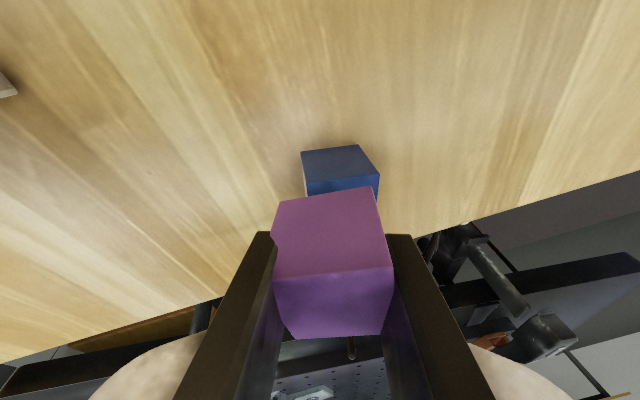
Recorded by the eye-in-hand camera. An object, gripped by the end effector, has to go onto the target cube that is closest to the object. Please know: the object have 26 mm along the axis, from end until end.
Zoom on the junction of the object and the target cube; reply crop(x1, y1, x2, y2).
crop(190, 100, 440, 350)
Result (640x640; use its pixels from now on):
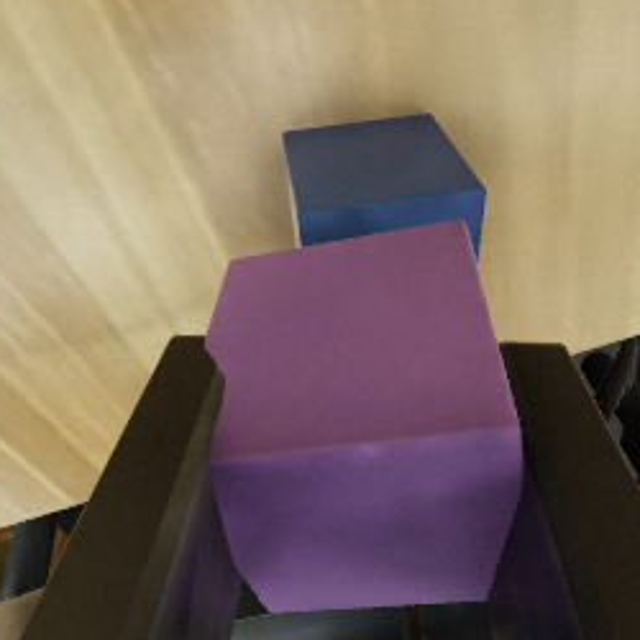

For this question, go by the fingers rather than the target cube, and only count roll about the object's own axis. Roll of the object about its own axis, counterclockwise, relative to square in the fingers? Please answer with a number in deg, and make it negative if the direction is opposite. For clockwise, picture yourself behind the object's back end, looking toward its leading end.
+13.0

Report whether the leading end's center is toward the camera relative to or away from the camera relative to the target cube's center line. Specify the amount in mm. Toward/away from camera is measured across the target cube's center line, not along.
6.9 mm toward

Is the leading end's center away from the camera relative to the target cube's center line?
No

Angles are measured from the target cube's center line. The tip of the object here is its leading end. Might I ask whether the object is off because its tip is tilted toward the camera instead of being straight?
No

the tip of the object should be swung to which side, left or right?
left

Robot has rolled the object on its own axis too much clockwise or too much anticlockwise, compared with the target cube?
anticlockwise

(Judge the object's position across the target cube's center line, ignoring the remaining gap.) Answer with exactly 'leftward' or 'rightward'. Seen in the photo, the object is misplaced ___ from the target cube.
leftward

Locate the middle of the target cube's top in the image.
(394, 276)

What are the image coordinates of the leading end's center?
(366, 324)

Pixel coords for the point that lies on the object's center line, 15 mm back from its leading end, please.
(367, 432)

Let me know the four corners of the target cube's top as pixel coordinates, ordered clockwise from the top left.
(296, 214), (490, 187), (472, 325), (313, 351)

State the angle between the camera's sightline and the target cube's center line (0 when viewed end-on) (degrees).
42.3

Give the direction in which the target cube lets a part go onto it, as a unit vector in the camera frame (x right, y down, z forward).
[-0.16, -0.60, 0.78]

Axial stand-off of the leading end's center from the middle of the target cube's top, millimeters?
14.0 mm

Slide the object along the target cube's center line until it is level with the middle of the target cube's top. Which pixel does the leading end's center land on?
(345, 252)

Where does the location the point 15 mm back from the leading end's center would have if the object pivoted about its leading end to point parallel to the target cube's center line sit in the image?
(397, 431)
